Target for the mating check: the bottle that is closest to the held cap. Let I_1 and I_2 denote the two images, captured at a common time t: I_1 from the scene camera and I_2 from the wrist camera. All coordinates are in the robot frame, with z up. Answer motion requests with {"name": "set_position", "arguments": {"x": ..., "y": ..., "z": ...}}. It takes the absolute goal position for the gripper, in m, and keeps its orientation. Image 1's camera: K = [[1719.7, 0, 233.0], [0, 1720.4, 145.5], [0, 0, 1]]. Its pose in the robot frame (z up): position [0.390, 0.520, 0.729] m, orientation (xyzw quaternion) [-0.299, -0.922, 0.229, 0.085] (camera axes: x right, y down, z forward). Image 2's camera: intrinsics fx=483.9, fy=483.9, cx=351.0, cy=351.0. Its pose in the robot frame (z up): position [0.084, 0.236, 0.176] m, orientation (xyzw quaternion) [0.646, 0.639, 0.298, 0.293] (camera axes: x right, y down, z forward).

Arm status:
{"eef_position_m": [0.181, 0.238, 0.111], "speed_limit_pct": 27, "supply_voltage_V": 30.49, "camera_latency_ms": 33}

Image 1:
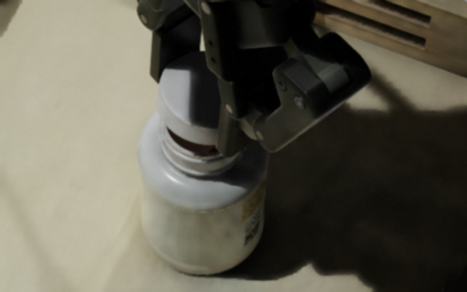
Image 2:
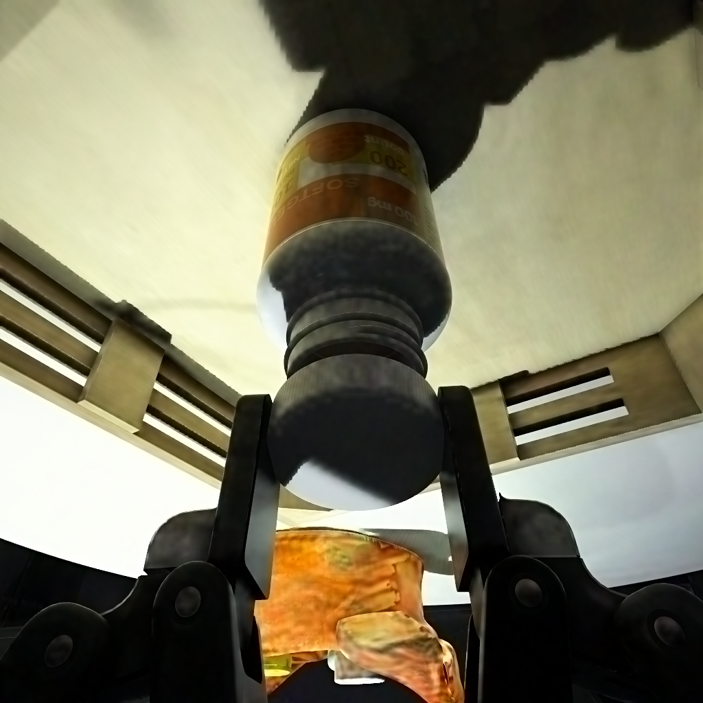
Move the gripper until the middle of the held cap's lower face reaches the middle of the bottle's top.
{"name": "set_position", "arguments": {"x": 0.181, "y": 0.238, "z": 0.099}}

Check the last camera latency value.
33 ms
